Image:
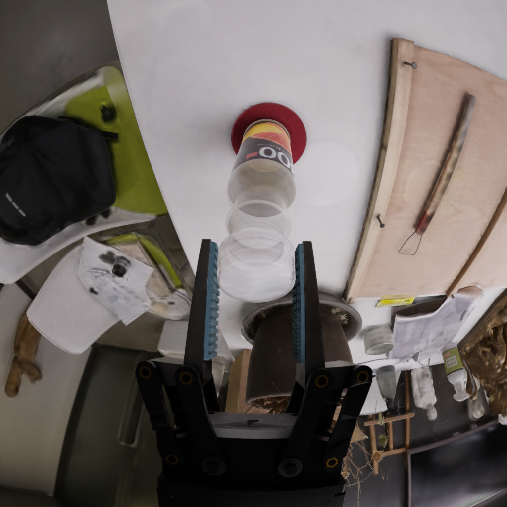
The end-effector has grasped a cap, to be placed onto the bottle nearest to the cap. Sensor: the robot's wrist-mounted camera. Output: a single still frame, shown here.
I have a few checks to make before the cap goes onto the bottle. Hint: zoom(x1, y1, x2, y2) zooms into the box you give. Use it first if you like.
zoom(200, 180, 330, 310)
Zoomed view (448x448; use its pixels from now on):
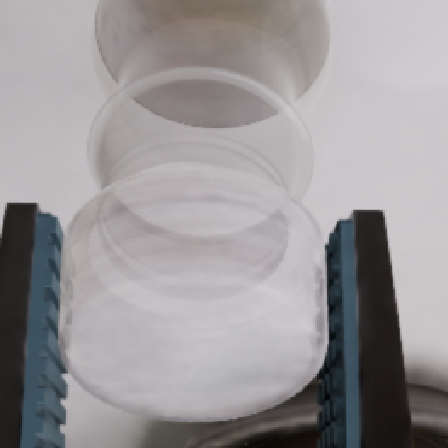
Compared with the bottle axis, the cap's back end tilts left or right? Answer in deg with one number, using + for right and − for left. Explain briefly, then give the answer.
Leading end at (193, 255)
20 mm back along its center line: (193, 359)
If it were straight, that would be at (183, 353)
The difference has a component of 9.9 px right
At about 6.85 px/mm, that's 9.9 / 6.85 = 1.4 mm
Its back end leans asin(1.4 / 20) = 4° that way, so its leading end points left
Answer: 4
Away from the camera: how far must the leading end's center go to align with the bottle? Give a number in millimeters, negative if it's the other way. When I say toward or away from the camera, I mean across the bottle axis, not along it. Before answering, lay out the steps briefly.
Leading end at (193, 255), bottle at (193, 224)
Gap along the axis ≈ 8.8 mm
Pushed straight on, it lands at (196, 217)
Its miss has a component of 7.0 px toward the camera
Scale that way ≈ 4.31 px/mm
Offset = 7.0 / 4.31 = 1.6 mm
Answer: 1.6
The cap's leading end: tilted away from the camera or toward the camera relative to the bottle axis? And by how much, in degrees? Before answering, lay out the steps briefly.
Leading end at (193, 255)
20 mm back along its center line: (193, 359)
If it were straight, that would be at (183, 353)
The difference has a component of 6.1 px away from the camera
At about 4.18 px/mm, that's 6.1 / 4.18 = 1.5 mm
Its back end leans asin(1.5 / 20) = 4° that way, so its leading end points toward the camera
Answer: toward, 4°
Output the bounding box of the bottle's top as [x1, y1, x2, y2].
[97, 147, 292, 290]
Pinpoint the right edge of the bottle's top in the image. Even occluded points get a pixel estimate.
(292, 233)
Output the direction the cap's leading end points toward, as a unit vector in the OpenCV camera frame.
[0.01, -0.76, 0.64]
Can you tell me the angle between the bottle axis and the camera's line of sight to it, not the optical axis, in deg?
44°
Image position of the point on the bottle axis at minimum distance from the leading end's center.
(189, 261)
